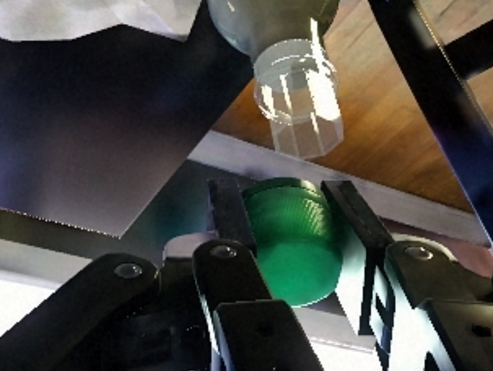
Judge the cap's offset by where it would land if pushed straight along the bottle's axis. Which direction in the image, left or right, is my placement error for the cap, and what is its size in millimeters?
Left, 11.9 mm
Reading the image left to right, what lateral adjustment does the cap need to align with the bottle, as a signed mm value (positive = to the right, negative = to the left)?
+11.9 mm
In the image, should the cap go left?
No
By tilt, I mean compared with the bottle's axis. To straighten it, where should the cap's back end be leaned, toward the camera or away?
It should be leaned away from the camera.
